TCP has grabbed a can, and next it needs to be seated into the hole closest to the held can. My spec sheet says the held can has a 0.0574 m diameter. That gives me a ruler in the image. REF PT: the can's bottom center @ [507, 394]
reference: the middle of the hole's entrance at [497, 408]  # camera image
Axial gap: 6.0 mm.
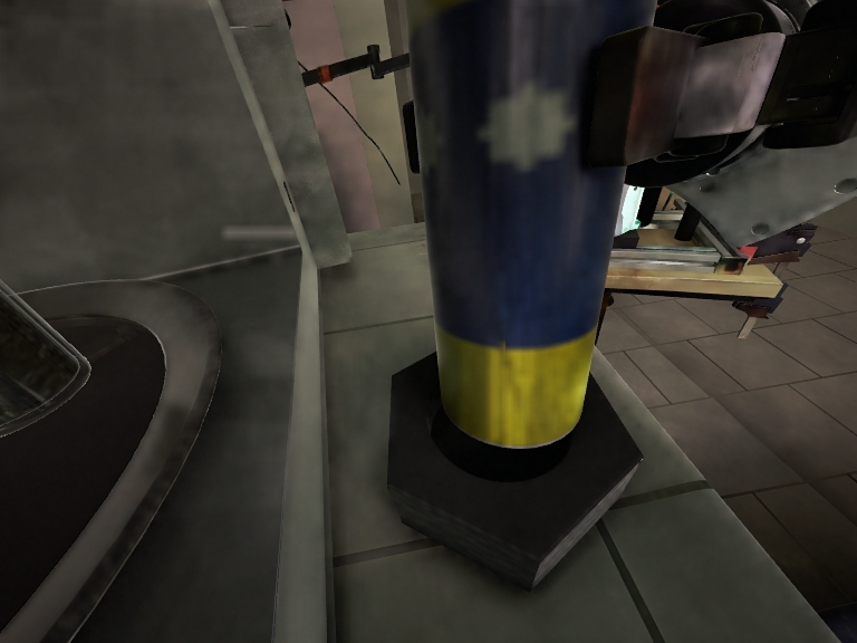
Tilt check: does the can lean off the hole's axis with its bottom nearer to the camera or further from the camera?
nearer

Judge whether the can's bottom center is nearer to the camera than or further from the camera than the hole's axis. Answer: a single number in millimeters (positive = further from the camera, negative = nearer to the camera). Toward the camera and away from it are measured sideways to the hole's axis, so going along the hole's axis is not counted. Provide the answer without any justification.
3.5

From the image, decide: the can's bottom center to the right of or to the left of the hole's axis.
right

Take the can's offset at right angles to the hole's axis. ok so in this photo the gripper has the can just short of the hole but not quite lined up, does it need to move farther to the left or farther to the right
farther to the left

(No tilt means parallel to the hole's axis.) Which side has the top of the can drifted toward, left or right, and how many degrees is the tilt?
Left, 1.6°

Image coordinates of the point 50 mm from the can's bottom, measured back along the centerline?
[511, 285]

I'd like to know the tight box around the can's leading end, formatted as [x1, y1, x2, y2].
[441, 356, 581, 449]

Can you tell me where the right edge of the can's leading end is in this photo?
[580, 401]

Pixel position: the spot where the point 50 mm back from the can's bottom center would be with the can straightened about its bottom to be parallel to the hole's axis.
[515, 298]
